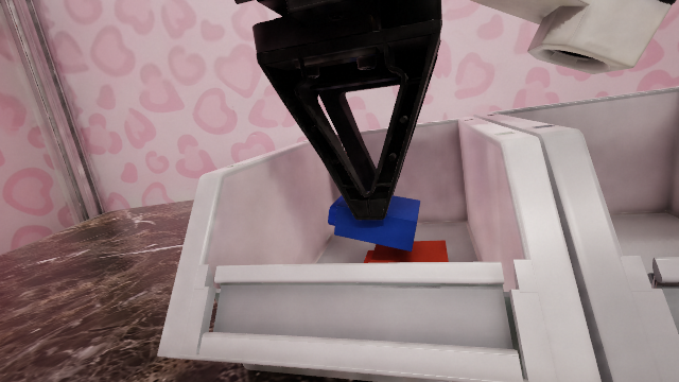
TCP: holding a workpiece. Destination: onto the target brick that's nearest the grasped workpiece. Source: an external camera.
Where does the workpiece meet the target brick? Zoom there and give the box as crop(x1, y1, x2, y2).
crop(280, 130, 530, 380)
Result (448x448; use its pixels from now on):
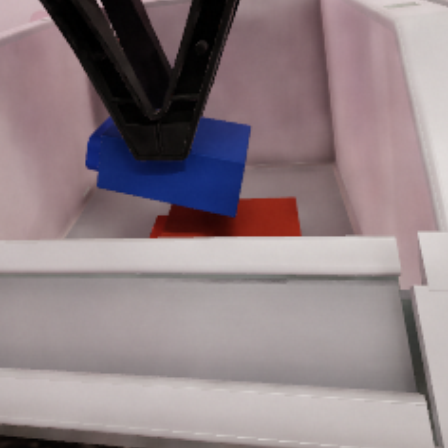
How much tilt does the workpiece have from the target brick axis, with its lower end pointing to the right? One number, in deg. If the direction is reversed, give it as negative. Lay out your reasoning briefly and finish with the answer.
Lower end at (173, 180)
10 mm back along its center line: (178, 148)
If it were straight, that would be at (169, 148)
The difference has a component of 8.5 px to the right
At about 3.45 px/mm, that's 8.5 / 3.45 = 2.5 mm
Its tail end leans asin(2.5 / 10) = 14° that way, so its lower end points to the left
Answer: -14
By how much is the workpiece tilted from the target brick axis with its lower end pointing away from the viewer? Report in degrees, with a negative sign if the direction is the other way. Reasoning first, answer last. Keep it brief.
If it were straight, the workpiece would be seen about 68° from end-on
It's seen about 66° from end-on
Its tail end leans 68 - 66 = 2° toward the viewer, so its lower end points away from the viewer
Answer: 2
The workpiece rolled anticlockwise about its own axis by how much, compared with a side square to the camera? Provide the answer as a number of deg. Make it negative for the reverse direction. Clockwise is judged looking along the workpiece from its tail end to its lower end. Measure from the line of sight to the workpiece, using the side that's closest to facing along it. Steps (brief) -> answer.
Across its lower end, its midline runs from (111, 167) to (239, 193)
Square to the camera, that would run from (110, 169) to (239, 190)
So it's rolled about 7° clockwise
Answer: -7
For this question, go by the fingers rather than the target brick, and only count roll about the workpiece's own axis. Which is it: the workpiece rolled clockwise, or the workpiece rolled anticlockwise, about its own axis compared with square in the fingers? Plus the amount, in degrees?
2° clockwise
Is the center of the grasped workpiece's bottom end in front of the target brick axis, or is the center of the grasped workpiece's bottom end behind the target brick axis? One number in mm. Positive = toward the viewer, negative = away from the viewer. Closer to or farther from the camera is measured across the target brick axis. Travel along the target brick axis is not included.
-3.7
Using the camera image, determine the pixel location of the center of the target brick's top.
(229, 221)
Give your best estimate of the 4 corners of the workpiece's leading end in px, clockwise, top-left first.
(125, 149), (243, 172), (235, 218), (96, 188)
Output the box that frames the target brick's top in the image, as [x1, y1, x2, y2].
[154, 196, 304, 249]
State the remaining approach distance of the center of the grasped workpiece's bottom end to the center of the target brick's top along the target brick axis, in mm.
13.0 mm
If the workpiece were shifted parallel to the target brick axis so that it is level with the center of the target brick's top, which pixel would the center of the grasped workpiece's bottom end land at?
(179, 220)
